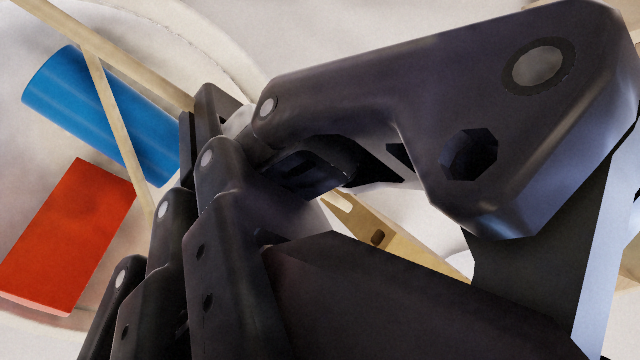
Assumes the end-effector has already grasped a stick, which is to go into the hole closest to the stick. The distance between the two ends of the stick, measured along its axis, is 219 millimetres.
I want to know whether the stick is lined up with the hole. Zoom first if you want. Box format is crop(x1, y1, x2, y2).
crop(310, 170, 410, 270)
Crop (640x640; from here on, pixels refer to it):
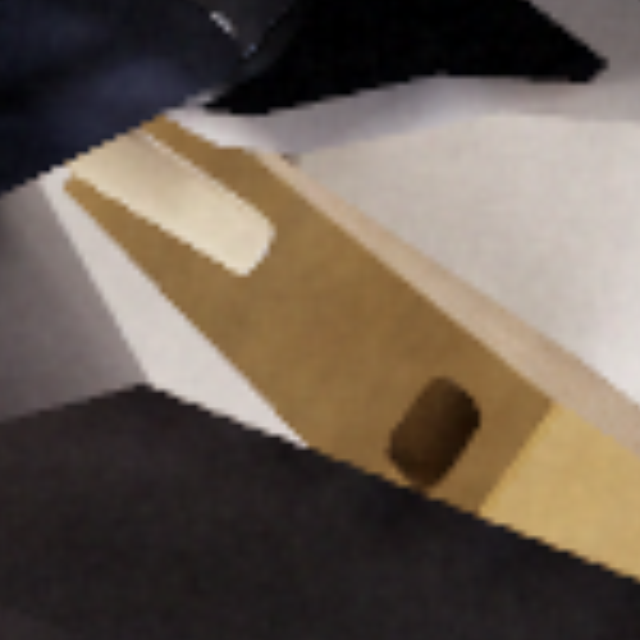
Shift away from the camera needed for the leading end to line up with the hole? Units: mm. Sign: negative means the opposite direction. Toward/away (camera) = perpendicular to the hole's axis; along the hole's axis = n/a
-2
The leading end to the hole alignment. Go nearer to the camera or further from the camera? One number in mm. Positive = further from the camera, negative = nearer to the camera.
-2
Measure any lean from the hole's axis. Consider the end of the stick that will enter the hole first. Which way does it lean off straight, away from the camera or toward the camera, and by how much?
Away from the camera, 8°
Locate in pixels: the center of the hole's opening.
(433, 433)
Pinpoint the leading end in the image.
(243, 238)
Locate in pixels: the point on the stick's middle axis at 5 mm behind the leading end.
(185, 200)
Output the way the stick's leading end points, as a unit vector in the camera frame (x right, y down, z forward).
[0.71, 0.47, 0.51]
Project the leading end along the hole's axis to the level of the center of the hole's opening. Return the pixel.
(447, 371)
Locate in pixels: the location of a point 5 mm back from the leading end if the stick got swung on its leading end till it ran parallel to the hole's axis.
(179, 197)
